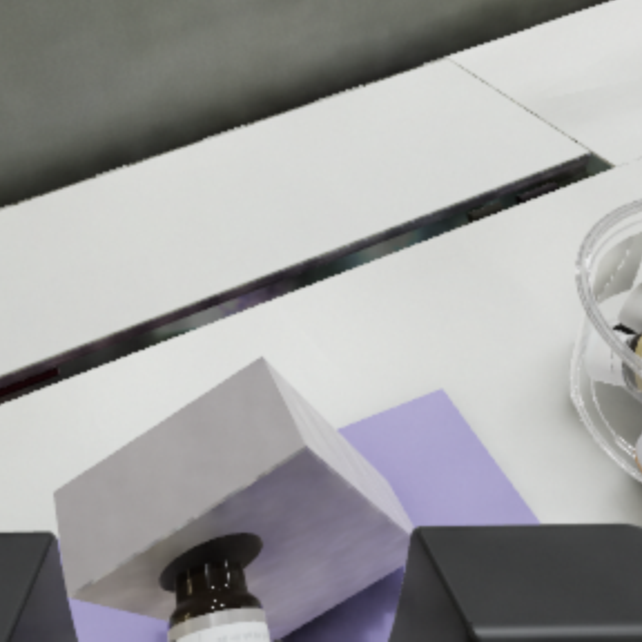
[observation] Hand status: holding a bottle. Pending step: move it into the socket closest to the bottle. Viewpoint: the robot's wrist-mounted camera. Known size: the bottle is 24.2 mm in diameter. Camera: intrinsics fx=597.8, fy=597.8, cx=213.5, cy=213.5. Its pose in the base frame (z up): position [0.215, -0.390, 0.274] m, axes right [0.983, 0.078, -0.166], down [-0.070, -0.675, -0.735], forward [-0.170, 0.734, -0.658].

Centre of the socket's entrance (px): [212, 563]
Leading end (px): [208, 573]
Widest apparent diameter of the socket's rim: 112 px
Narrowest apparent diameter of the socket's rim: 43 px
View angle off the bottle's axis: 76°
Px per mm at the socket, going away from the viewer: 1.5
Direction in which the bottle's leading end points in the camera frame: [-0.18, -0.70, 0.69]
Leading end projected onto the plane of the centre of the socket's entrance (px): [206, 565]
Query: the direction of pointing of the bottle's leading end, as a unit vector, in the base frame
[-0.25, 0.97, 0.09]
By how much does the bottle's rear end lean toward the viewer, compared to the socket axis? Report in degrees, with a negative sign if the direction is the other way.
-6
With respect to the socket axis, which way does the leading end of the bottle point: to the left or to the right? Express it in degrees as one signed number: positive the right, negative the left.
9
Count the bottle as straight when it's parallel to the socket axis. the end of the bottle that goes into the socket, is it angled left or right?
right
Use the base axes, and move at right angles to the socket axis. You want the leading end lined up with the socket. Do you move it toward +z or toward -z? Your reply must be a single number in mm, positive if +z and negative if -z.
-0.3
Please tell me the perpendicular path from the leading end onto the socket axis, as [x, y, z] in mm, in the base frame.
[1.5, 0.6, -0.3]
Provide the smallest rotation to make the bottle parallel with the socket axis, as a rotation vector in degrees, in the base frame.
[-5, -2, 9]
